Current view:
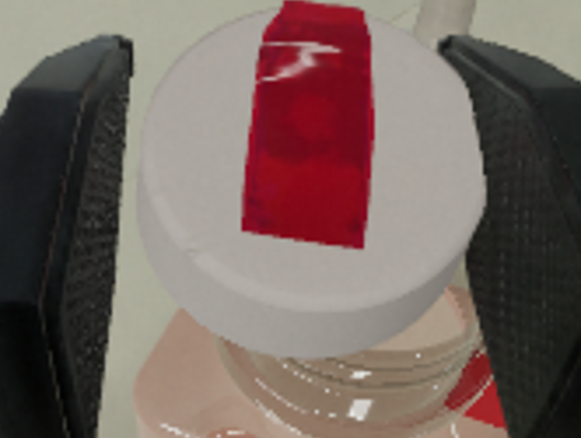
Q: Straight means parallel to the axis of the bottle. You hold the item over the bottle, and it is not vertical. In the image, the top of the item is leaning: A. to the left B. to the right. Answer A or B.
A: B
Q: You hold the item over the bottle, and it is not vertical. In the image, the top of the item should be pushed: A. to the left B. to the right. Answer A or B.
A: A
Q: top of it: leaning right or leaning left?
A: right
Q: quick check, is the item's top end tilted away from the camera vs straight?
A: no
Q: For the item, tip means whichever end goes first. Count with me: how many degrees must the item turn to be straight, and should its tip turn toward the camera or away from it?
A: 17 degrees, toward the camera.
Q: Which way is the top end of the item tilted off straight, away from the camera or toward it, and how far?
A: Toward the camera, 17 degrees
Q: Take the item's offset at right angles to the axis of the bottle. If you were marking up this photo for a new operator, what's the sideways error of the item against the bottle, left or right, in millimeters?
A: Left, 10 mm
